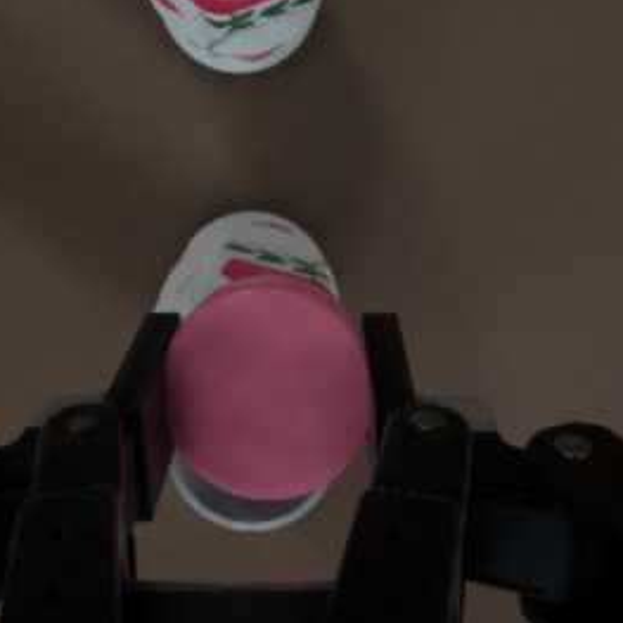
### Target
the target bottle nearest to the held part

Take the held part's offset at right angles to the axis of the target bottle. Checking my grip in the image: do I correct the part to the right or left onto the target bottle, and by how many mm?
Left, 4.0 mm
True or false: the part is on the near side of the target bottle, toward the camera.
True
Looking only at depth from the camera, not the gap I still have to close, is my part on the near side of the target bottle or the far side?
It's on the near side.
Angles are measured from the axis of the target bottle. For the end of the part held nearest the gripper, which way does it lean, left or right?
left
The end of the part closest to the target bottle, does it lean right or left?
It leans right.
